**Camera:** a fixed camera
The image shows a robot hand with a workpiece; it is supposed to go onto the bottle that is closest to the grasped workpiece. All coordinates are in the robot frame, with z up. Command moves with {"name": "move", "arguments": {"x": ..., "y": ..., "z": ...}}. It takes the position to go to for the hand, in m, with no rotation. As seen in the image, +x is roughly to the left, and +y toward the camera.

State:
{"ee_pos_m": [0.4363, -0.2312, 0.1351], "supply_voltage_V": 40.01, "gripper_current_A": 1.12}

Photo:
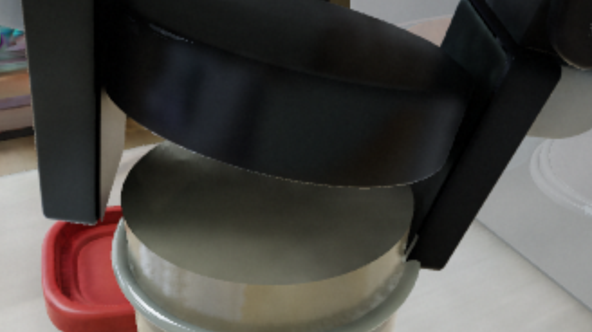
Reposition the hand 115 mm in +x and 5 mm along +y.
{"name": "move", "arguments": {"x": 0.5513, "y": -0.2262, "z": 0.1351}}
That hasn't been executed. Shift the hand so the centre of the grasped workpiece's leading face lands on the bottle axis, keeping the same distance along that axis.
{"name": "move", "arguments": {"x": 0.4384, "y": -0.2280, "z": 0.1351}}
